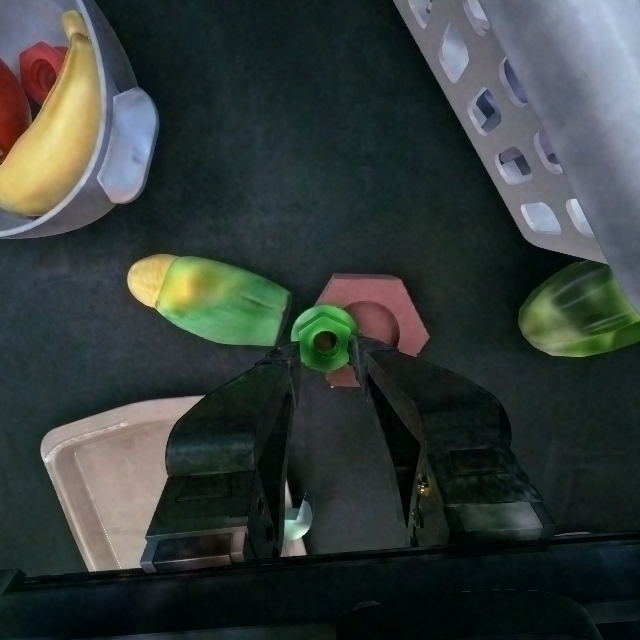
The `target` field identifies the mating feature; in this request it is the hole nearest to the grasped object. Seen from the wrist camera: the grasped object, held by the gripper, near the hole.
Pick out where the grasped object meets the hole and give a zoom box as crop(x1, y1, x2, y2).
crop(250, 190, 500, 440)
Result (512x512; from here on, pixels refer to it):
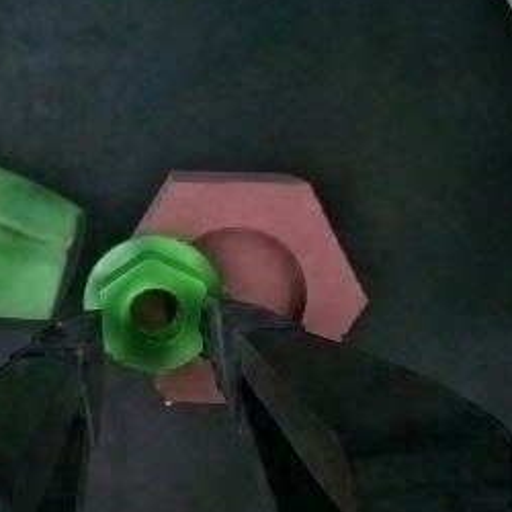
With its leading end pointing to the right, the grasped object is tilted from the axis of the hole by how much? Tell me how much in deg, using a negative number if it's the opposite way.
-3.2
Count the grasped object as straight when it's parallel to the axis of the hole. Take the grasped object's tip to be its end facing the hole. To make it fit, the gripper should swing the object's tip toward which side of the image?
Right
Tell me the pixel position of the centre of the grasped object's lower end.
[153, 303]
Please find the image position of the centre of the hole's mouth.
[234, 297]
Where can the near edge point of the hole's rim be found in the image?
[227, 227]
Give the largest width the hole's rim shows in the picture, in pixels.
144 px
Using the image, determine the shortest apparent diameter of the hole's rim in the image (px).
137 px
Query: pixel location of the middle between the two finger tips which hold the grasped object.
[147, 312]
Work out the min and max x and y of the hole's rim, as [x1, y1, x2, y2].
[162, 226, 306, 365]
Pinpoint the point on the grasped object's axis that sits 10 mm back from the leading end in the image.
[154, 313]
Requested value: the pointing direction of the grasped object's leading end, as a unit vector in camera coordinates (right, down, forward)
[-0.01, -0.17, 0.98]
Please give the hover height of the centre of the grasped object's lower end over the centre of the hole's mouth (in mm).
1.1 mm
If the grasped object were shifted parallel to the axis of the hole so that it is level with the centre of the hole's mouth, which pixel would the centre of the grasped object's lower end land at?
[153, 302]
